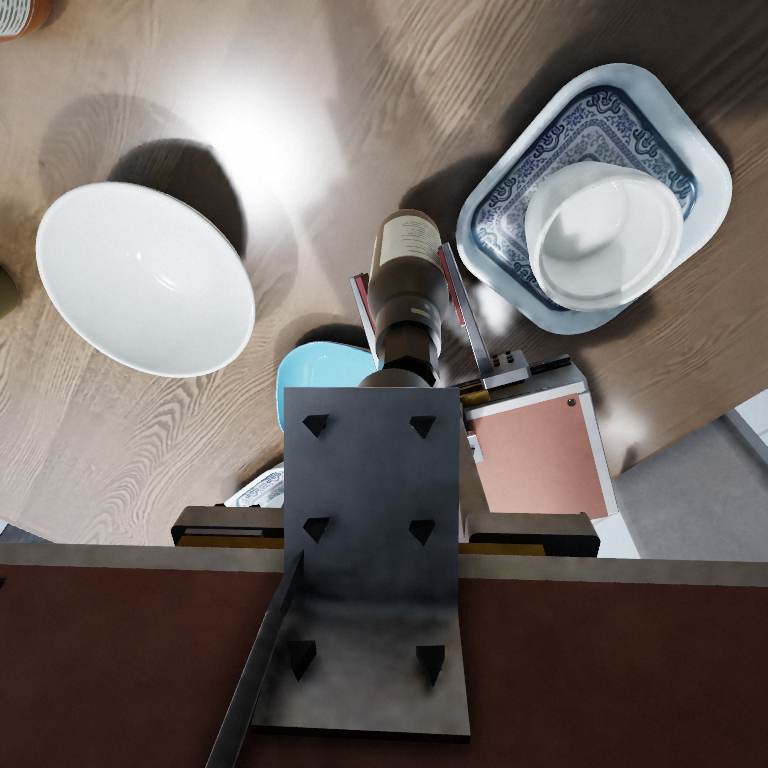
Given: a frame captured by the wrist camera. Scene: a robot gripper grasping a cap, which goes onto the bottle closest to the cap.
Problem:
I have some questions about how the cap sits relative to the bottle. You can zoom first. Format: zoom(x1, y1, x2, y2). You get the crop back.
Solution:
zoom(310, 300, 480, 470)
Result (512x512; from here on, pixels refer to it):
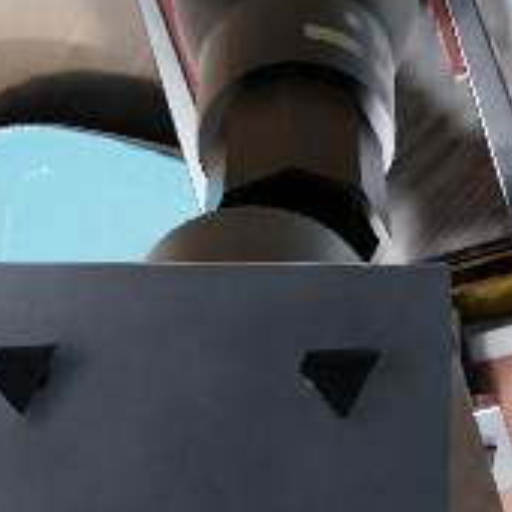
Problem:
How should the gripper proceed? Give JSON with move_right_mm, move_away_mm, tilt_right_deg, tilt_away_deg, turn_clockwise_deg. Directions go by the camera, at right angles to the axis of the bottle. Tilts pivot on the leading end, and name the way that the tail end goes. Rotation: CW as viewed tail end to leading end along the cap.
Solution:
{"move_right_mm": 5.5, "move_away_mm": 2.6, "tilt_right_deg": 1, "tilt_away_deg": 8, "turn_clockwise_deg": 0}
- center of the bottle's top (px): (295, 244)
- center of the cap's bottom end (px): (252, 316)
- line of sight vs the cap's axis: 32.5 degrees
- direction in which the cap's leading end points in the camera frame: [0.05, -0.50, 0.87]
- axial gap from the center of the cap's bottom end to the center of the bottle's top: 18.2 mm
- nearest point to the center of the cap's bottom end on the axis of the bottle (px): (296, 332)
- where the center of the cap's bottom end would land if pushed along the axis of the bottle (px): (255, 229)
